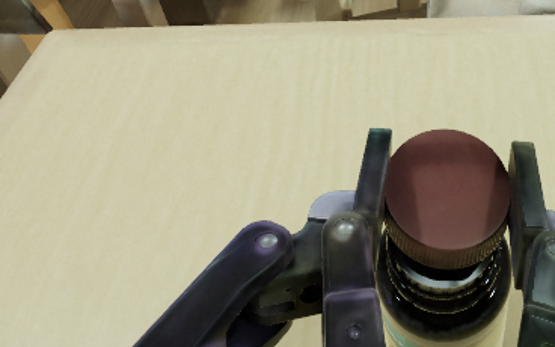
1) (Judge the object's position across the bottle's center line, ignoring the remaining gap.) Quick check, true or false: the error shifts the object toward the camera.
False

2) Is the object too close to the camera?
No.

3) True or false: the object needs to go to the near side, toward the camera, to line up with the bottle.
True

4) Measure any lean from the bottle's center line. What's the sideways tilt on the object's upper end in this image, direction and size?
Right, 4°

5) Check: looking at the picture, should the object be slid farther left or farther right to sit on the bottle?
Farther left

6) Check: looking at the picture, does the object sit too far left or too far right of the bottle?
Too far right
